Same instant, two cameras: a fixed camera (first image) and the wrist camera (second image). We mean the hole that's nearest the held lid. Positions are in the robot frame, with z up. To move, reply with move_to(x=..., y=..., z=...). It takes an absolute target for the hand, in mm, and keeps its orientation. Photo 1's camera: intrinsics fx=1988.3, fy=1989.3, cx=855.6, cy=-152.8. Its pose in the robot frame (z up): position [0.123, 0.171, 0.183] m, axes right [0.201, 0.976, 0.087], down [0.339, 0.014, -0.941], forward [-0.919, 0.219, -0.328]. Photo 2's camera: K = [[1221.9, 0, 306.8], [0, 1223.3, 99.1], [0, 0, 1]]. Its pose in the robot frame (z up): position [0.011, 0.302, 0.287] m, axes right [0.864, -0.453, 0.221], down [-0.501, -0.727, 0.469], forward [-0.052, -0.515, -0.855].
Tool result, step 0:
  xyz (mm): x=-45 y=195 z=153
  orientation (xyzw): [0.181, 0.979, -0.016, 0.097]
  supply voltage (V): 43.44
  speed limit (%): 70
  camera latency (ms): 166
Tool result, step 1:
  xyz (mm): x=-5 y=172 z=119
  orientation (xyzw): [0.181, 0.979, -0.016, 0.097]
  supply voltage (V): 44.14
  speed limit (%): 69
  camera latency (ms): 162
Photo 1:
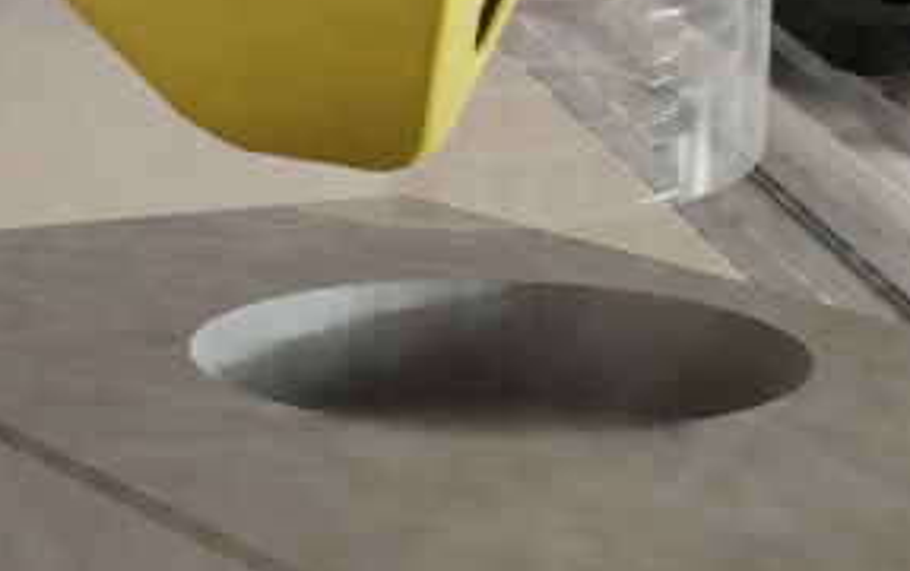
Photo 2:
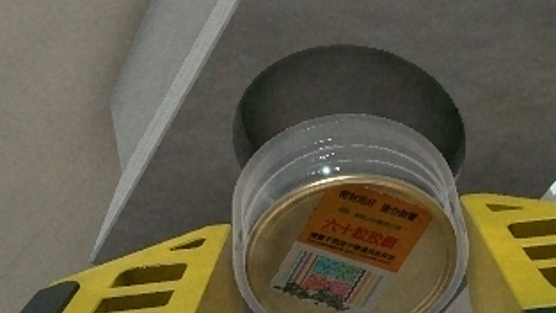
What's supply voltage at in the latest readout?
44.14 V

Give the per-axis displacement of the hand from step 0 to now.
x=40 y=-23 z=-34

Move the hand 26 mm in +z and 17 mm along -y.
move_to(x=-5, y=155, z=145)

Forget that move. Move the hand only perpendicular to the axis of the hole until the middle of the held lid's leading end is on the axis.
move_to(x=-4, y=175, z=119)
